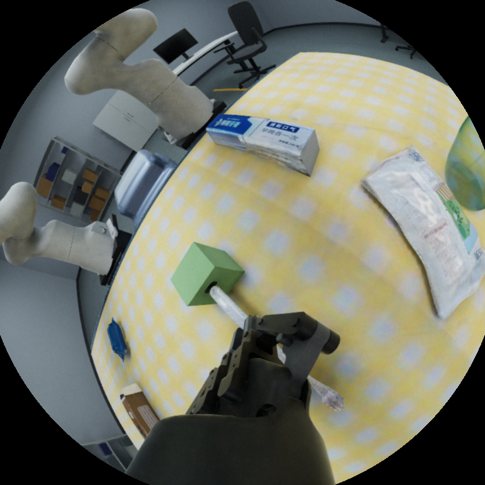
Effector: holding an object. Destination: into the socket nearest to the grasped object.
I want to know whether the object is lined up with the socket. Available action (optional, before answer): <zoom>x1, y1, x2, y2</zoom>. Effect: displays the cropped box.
<zoom>150, 240, 250, 340</zoom>
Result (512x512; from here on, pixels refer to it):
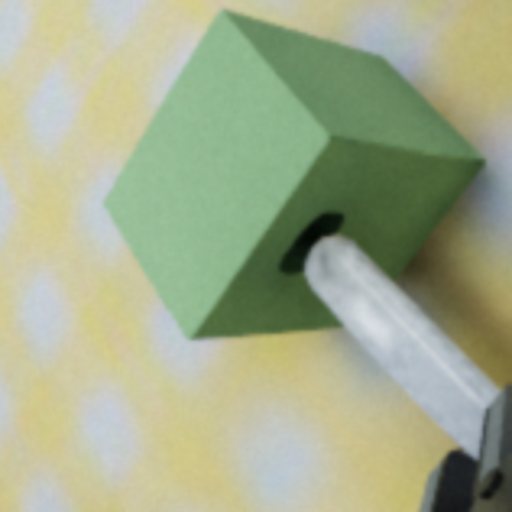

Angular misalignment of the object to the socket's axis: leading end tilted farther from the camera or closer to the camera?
Closer

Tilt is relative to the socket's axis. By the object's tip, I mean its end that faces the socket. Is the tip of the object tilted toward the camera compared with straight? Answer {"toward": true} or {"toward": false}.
{"toward": true}

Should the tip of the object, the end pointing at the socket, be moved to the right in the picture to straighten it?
Yes

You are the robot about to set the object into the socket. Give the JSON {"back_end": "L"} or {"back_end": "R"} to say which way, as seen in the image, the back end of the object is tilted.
{"back_end": "R"}

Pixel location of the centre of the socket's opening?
(311, 243)

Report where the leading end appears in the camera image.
(315, 245)

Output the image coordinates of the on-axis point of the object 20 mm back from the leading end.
(371, 309)

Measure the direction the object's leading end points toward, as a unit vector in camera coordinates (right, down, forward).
[-0.67, -0.57, 0.47]

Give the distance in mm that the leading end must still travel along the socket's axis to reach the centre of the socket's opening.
1.0 mm

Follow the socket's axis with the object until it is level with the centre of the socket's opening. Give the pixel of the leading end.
(313, 242)

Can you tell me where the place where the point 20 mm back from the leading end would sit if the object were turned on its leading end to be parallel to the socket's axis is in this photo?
(368, 309)
